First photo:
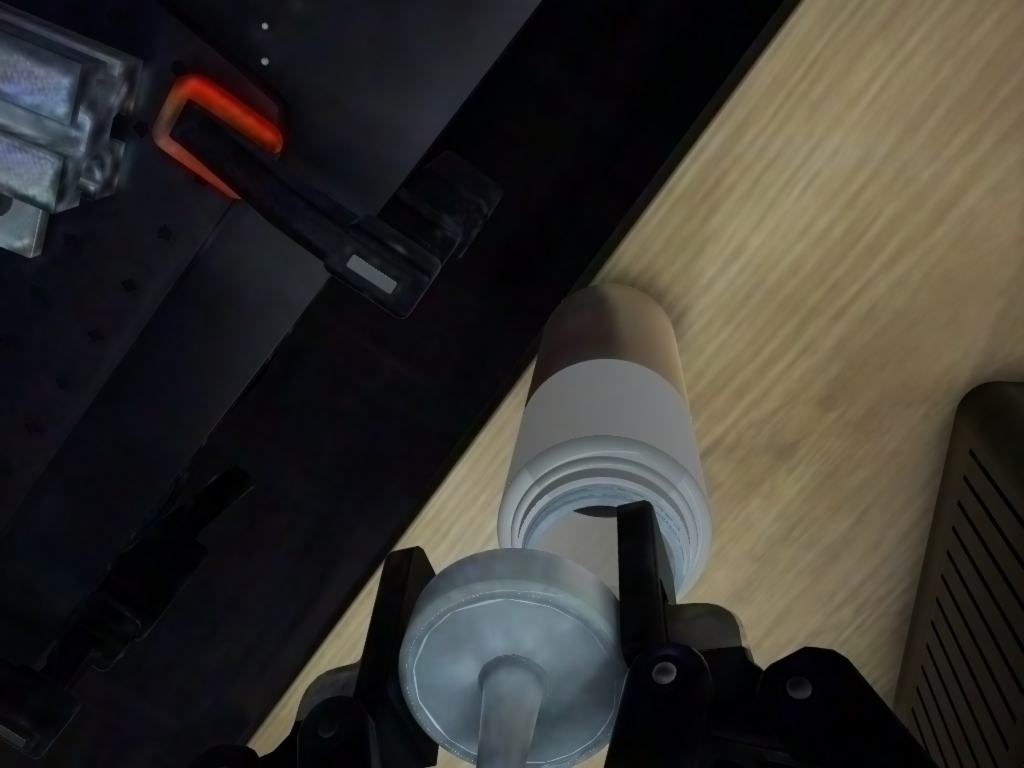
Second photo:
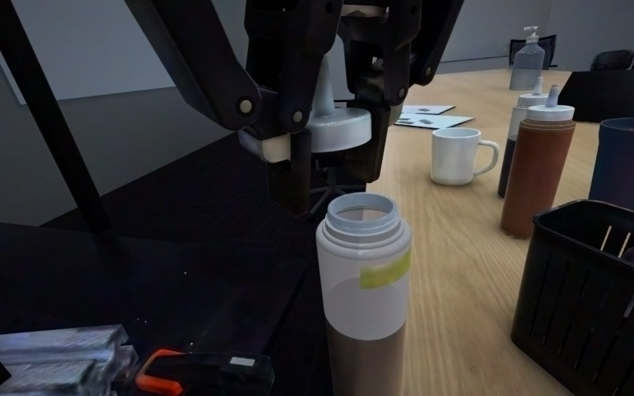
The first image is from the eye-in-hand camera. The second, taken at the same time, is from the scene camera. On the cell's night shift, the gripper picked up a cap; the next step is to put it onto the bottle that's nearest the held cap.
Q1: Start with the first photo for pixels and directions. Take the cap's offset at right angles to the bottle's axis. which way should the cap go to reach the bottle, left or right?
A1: right
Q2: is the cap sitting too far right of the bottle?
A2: no
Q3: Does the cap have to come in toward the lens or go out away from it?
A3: out
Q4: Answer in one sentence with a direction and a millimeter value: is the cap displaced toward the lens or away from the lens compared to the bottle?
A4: It is displaced 4.4 mm toward the lens.
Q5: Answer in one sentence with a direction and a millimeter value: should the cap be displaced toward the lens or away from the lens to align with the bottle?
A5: It should be displaced 4.4 mm away from the lens.
